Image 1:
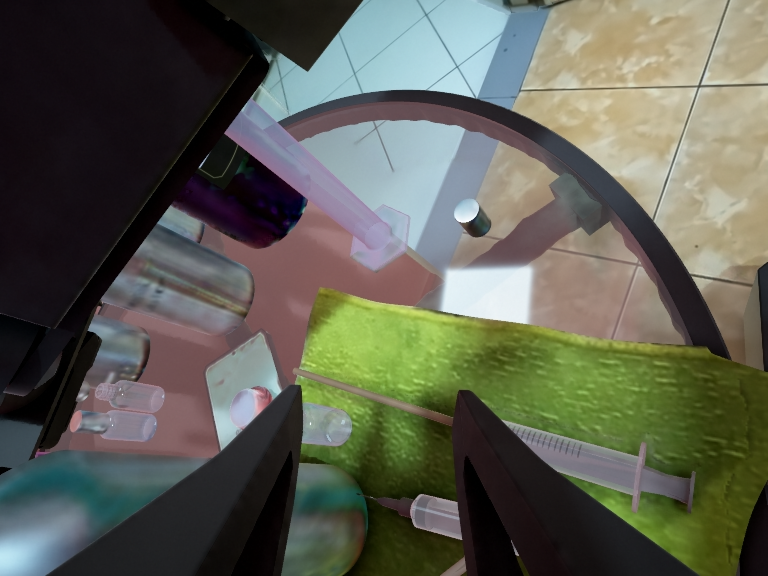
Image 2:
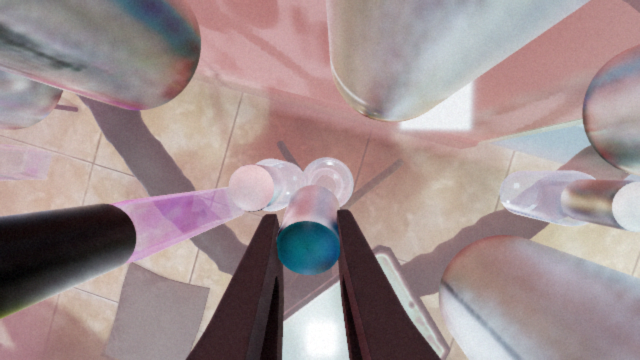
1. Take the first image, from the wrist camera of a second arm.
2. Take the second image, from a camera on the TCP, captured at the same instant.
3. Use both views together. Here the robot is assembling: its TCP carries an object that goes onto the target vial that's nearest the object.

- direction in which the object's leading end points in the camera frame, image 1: [0.20, 0.33, 0.92]
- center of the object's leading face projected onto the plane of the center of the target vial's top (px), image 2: (317,203)
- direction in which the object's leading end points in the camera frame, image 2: [0.05, -0.37, 0.93]

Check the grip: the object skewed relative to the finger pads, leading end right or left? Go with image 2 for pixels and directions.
right
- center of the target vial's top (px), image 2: (324,186)
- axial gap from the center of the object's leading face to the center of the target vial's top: 17 mm

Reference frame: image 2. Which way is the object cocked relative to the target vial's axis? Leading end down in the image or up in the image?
up

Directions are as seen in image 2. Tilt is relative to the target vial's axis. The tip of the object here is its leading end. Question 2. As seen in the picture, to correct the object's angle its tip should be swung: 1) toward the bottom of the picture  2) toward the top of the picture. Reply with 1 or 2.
1

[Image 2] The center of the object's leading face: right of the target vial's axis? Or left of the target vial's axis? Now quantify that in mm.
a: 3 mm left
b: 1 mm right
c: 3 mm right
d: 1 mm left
a

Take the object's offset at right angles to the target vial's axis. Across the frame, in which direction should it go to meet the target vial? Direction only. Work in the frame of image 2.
right

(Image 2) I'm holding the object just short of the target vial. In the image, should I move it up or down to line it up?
up

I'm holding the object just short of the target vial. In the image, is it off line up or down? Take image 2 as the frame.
down
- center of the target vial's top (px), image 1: (99,390)
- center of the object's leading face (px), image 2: (313,208)
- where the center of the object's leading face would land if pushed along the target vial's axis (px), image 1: (102,394)
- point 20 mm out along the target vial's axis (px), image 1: (73,386)
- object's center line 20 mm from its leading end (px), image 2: (308,245)
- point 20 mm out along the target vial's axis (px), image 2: (321,189)
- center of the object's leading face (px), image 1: (80,391)
